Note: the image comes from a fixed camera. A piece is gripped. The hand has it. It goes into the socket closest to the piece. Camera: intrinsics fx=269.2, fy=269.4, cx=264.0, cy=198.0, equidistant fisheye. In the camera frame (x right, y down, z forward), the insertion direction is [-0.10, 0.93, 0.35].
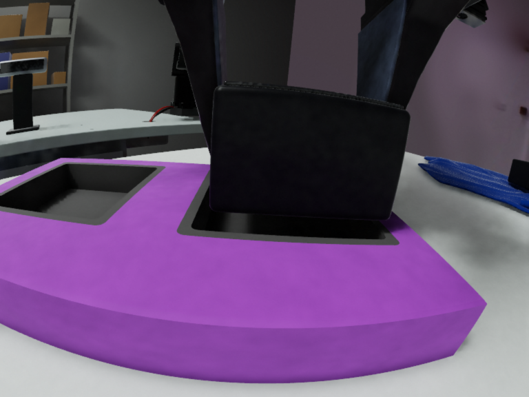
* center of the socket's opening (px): (283, 197)
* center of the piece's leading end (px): (292, 187)
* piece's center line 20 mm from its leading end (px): (299, 127)
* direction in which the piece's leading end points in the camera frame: [-0.09, 0.93, 0.35]
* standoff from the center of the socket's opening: 3 mm
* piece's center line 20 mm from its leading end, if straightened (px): (300, 127)
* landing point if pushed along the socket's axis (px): (291, 196)

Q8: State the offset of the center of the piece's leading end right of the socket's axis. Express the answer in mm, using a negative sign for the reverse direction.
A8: 2

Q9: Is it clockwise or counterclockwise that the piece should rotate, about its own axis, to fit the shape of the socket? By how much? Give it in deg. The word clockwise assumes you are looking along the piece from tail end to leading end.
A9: 0.2 degrees counterclockwise

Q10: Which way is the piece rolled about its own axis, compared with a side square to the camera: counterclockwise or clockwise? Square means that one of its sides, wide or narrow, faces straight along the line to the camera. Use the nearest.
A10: counterclockwise
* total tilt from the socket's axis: 0.6 degrees
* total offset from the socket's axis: 4 mm
